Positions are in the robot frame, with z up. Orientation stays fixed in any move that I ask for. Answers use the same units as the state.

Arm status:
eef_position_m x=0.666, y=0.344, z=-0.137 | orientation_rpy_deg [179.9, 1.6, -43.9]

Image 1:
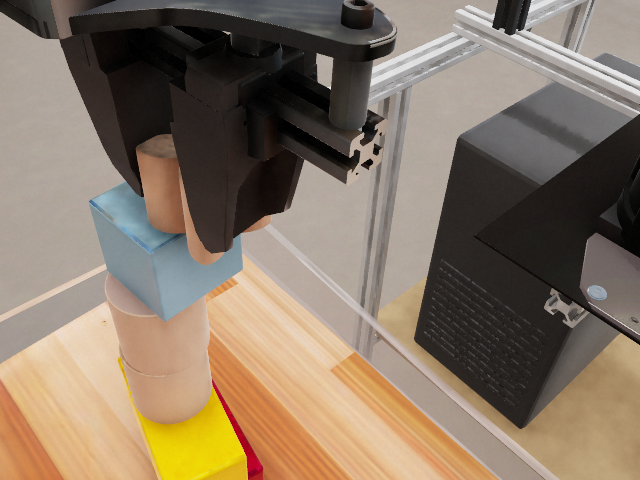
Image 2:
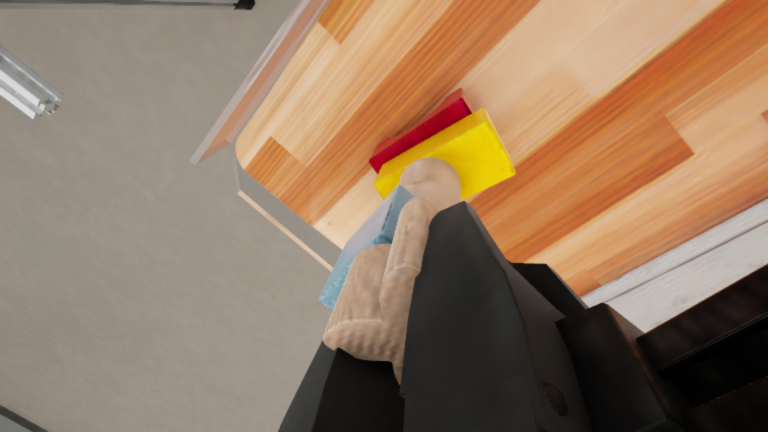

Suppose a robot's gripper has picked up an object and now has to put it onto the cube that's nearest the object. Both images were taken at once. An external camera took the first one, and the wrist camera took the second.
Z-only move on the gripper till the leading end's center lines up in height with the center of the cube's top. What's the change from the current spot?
x=0.000, y=0.000, z=-0.001
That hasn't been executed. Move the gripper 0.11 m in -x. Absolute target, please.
x=0.556, y=0.344, z=-0.137
